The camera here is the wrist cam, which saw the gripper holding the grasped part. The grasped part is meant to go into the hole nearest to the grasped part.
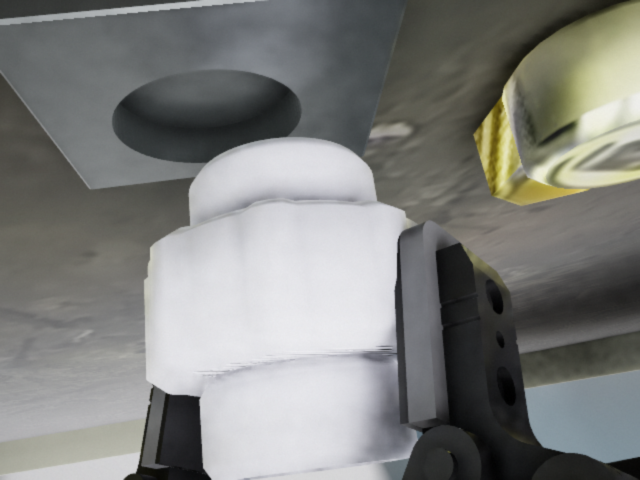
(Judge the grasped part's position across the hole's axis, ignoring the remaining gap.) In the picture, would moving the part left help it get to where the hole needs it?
Yes
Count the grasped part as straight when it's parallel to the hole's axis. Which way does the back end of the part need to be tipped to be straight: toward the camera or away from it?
The back end needs to be tipped away from the camera.
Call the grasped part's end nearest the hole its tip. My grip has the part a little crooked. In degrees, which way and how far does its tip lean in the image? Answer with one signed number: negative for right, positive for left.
-2°
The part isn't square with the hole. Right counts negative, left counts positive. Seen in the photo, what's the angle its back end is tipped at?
2°
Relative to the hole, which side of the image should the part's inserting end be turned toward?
Left
